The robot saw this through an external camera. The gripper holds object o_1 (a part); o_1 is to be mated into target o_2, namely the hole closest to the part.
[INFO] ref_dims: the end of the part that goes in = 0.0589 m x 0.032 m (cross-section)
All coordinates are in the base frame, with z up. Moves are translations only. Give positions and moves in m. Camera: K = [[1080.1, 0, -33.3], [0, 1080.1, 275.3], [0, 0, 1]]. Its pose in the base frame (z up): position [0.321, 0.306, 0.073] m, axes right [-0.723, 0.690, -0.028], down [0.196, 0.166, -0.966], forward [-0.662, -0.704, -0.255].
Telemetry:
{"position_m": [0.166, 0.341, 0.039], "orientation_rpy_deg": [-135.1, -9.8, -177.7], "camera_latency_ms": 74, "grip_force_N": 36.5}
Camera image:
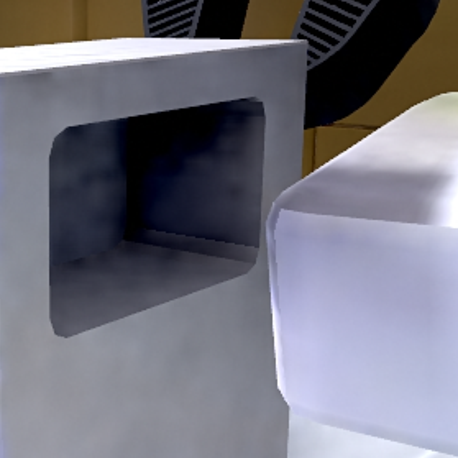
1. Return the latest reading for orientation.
[-135.1, -9.8, -177.7]
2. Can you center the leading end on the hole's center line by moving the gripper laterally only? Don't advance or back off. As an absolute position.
[0.166, 0.341, 0.039]
